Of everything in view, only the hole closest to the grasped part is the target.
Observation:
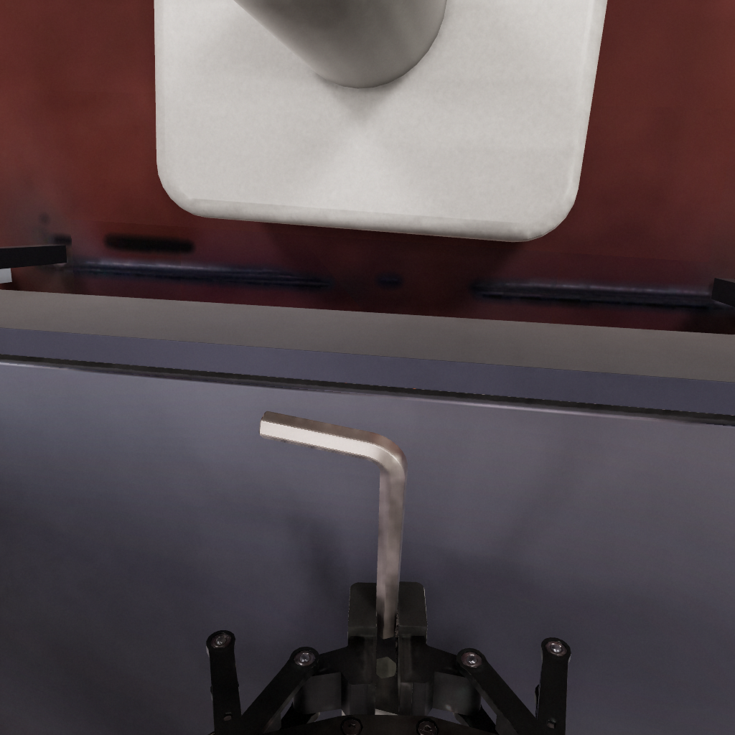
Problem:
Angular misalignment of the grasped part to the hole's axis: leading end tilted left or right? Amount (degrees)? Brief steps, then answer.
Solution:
Leading end at (385, 629)
50 mm back along its center line: (391, 526)
If it were straight, that would be at (389, 490)
The difference has a component of 2.3 px right
At about 4.11 px/mm, that's 2.3 / 4.11 = 0.6 mm
Its tail end leans asin(0.6 / 50) = 1° that way, so its leading end points left
So: 1 degree left
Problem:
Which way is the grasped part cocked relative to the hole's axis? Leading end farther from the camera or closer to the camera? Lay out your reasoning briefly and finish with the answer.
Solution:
If it were straight, the grasped part would be seen about 40° from end-on
It's seen about 26° from end-on
Its tail end leans 40 - 26 = 14° closer to the camera, so its leading end points farther from the camera
So: Farther
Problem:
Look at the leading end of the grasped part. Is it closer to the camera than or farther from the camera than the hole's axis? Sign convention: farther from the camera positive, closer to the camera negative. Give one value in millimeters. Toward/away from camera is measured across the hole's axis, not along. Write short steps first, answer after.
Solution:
Leading end at (385, 629), hole at (384, 667)
Gap along the axis ≈ 9.2 mm
Pushed straight in, it lands at (385, 651)
Its miss has a component of 16.0 px farther from the camera
Scale that way ≈ 3.01 px/mm
Offset = 16.0 / 3.01 = 5.3 mm
So: 5.3
